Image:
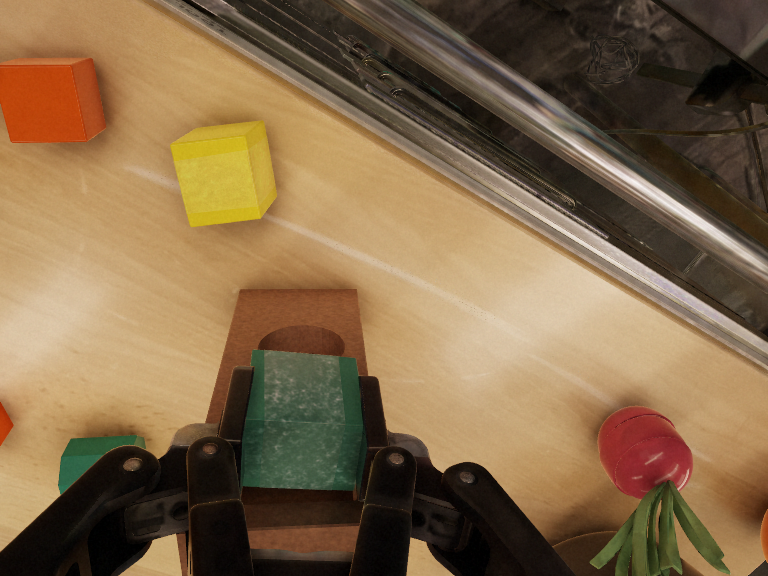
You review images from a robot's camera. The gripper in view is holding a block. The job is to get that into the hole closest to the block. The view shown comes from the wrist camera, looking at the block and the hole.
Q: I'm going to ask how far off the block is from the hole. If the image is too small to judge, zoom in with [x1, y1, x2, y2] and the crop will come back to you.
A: [150, 326, 400, 576]
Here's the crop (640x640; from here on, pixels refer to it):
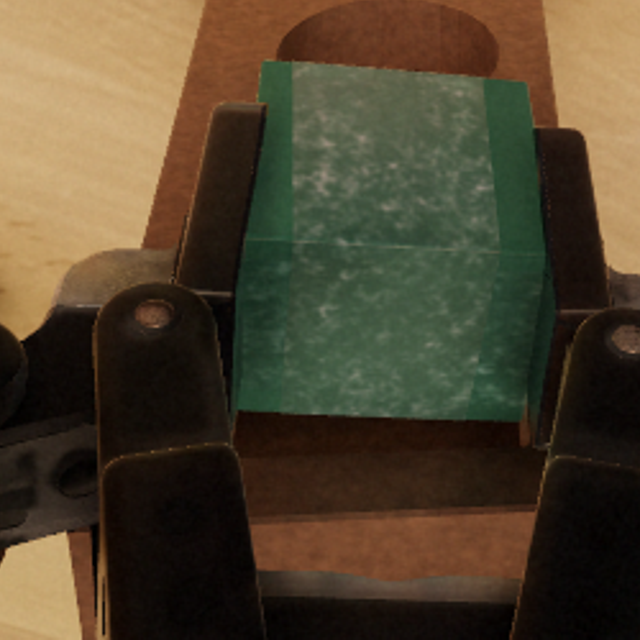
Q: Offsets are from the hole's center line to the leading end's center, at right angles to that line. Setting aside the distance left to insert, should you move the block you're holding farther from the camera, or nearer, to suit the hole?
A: Farther
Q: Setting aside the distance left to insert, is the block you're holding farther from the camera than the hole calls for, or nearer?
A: Nearer
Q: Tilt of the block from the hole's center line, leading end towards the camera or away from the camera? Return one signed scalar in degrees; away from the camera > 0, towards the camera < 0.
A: 0
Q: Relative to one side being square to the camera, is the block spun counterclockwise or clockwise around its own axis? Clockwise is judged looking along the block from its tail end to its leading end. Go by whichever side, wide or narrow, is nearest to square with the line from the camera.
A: counterclockwise
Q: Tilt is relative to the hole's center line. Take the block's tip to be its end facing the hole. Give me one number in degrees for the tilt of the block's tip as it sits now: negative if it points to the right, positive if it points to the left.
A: +8°
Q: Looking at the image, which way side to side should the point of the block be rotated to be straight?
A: Right
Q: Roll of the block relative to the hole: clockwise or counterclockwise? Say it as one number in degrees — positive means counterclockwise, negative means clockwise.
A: 2
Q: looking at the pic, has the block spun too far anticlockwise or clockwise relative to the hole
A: anticlockwise
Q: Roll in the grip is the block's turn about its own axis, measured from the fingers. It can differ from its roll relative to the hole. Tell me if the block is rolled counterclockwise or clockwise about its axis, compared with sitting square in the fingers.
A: counterclockwise
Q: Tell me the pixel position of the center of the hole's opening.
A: [376, 336]
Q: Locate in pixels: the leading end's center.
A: [374, 313]
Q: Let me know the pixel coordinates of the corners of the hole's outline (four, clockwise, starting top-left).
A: [244, 243], [513, 236], [530, 446], [208, 459]
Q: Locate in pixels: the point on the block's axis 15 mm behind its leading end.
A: [388, 222]
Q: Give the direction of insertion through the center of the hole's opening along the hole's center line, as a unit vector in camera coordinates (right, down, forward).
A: [-0.05, 0.90, 0.44]
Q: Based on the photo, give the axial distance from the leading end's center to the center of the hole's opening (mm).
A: 6.0
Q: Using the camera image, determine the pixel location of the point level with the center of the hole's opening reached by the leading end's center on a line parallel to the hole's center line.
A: [375, 347]
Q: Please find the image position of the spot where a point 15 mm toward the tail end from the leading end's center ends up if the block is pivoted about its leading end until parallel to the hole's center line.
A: [372, 222]
